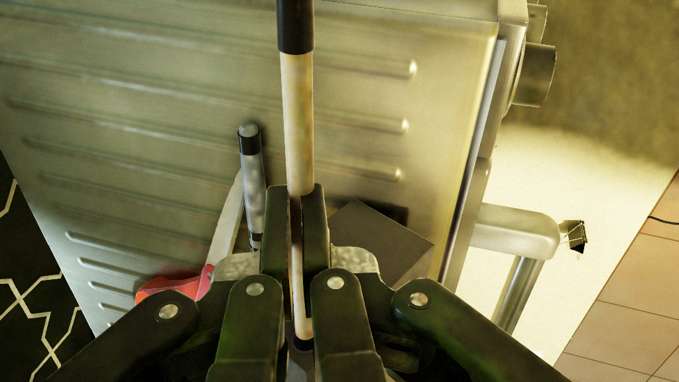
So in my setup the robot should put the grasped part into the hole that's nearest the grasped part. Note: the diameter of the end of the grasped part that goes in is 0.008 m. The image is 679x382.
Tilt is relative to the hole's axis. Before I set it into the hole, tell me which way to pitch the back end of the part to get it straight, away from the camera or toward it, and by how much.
Toward the camera by 2°
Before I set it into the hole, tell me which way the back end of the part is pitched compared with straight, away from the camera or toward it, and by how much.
Away from the camera by 2°
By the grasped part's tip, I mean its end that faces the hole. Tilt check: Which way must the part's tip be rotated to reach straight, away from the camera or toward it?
The tip must be rotated 2° away from the camera.
